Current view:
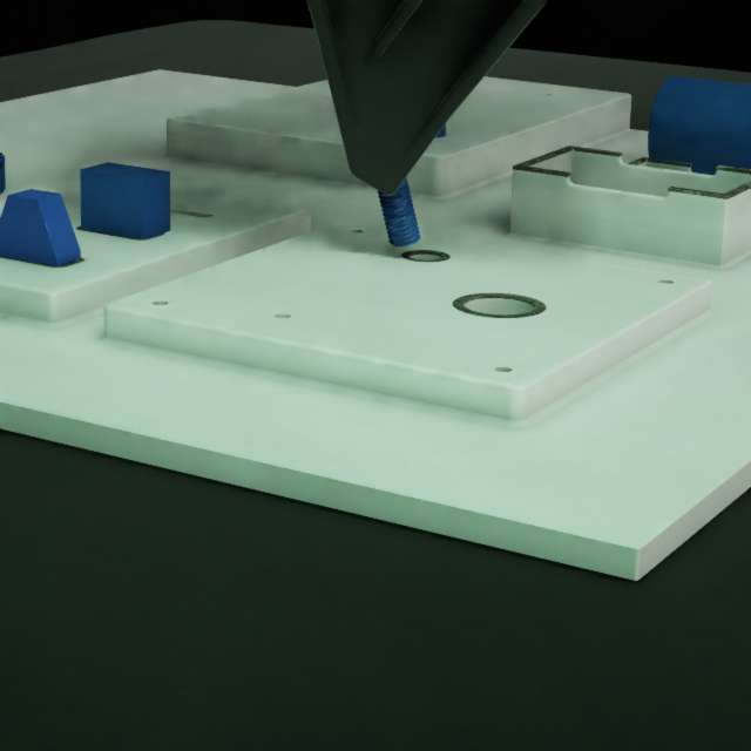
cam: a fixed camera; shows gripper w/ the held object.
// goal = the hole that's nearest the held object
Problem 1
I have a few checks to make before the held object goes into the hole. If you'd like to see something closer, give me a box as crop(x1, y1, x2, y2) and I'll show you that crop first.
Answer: crop(340, 170, 460, 290)
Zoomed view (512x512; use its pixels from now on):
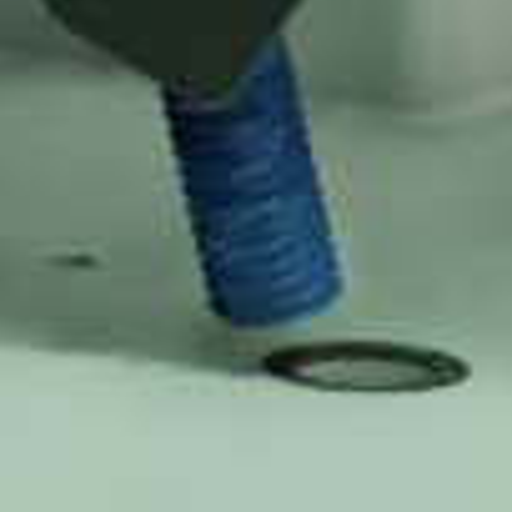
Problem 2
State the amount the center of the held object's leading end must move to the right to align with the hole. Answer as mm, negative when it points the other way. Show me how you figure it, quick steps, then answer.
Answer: Leading end at x=277, y=299, hole at x=366, y=366
Gap along the axis ≈ 4.4 mm
Pushed straight in, it lands at x=275, y=370
Its miss has a component of 90.6 px to the left
Scale that way ≈ 16.49 px/mm
Offset = 90.6 / 16.49 = 5.5 mm
Final answer: 5.5
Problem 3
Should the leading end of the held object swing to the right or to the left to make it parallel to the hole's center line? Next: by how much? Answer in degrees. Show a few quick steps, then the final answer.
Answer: Leading end at x=277, y=299
10 mm back along its center line: x=241, y=153
If it were straight, that would be at x=282, y=137
The difference has a component of 40.7 px to the left
At about 16.67 px/mm, that's 40.7 / 16.67 = 2.4 mm
Its upper end leans asin(2.4 / 10) = 14° that way, so its leading end points to the right
Final answer: left, 14°
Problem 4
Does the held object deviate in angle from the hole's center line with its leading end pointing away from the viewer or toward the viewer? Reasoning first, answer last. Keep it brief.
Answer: If it were straight, the held object would be seen about 76° from end-on
It's seen about 64° from end-on
Its upper end leans 76 - 64 = 12° toward the viewer, so its leading end points away from the viewer
Final answer: away
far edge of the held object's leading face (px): x=275, y=269
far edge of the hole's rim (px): x=366, y=349
